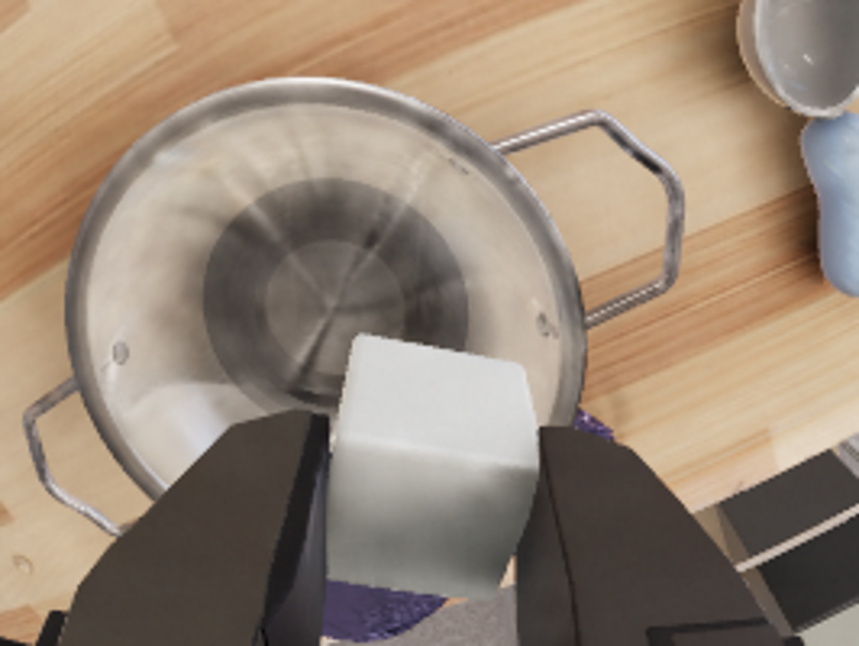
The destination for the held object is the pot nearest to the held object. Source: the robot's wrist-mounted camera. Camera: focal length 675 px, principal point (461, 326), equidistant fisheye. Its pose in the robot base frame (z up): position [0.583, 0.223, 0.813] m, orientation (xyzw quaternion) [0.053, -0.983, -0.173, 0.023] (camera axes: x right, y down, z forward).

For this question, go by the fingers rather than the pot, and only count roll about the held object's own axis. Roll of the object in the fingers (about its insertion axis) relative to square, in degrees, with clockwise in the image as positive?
8°
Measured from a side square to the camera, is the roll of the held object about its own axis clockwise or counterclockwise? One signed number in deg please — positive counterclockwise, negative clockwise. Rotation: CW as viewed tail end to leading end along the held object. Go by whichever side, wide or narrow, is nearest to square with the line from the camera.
-11
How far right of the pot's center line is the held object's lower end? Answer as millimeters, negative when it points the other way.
20
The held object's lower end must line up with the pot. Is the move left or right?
Left
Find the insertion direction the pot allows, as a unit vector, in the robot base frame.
[0.00, 0.00, -1.00]
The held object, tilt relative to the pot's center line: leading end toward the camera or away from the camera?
Toward
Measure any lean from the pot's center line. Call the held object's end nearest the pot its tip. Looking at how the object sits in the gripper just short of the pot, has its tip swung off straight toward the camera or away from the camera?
Its tip has swung 7° toward the camera.
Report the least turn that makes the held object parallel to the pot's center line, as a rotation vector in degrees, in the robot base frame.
[8, 2, 0]
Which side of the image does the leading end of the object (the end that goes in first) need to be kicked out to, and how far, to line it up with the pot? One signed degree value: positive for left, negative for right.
-3°
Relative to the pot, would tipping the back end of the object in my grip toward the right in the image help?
No
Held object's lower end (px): (423, 415)
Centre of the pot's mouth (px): (308, 361)
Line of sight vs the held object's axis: 35 degrees
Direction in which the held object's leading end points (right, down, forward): [-0.04, -0.47, 0.88]
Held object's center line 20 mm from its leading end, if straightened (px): (420, 491)
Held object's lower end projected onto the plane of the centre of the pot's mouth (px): (426, 362)
